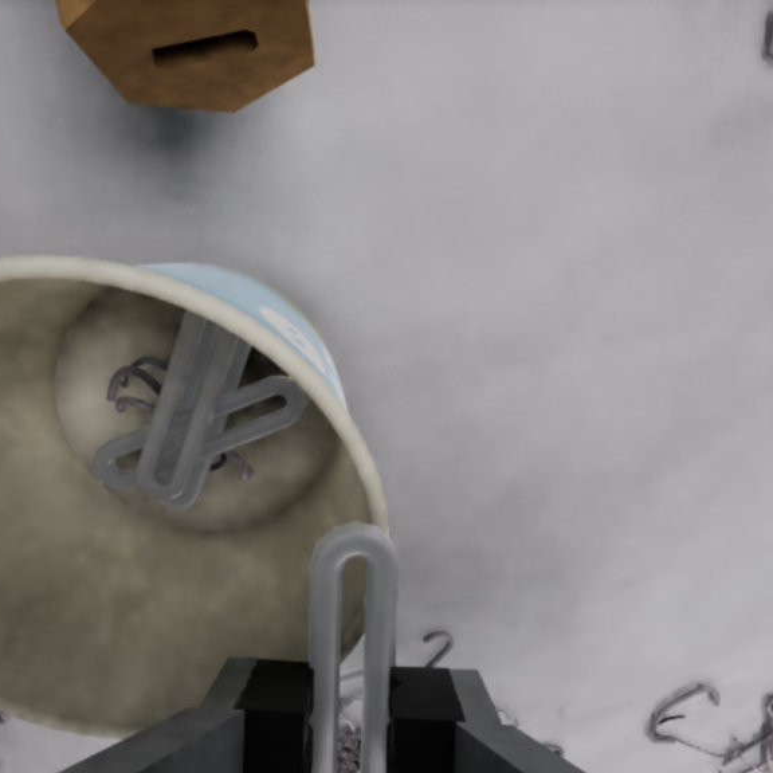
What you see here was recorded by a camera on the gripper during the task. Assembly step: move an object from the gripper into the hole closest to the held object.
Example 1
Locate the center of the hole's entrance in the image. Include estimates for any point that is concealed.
(204, 50)

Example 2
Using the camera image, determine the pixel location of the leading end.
(356, 523)

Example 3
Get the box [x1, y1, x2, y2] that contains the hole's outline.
[147, 30, 258, 68]

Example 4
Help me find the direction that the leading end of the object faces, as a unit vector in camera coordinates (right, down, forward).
[0.02, -0.98, -0.19]

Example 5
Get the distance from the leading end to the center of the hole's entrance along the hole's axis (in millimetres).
70.0 mm

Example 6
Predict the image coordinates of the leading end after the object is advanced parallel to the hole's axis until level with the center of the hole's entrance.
(269, 37)

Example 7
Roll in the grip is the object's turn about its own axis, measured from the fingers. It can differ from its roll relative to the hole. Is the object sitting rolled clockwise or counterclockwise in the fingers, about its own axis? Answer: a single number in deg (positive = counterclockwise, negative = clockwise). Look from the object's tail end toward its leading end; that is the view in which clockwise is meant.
-11

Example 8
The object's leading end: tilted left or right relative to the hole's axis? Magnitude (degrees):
right, 11 degrees

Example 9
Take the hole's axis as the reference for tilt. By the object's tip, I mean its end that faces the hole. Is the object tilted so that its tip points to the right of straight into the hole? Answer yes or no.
yes

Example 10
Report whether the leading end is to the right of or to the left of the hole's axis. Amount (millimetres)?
right, 9.1 mm

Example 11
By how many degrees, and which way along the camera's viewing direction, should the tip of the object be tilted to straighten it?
5° away from the camera

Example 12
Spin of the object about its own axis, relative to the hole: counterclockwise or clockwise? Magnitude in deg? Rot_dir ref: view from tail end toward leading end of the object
clockwise, 9 degrees
